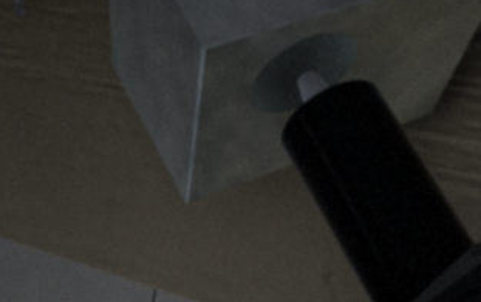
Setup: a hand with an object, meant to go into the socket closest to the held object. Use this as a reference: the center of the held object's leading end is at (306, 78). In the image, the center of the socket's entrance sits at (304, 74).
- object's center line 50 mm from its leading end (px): (417, 263)
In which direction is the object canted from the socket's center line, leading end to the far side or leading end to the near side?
far side
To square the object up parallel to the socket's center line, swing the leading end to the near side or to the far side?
near side
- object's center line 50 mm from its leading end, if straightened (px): (421, 268)
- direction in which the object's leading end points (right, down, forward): [-0.47, -0.83, 0.32]
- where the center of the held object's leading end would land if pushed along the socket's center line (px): (304, 73)
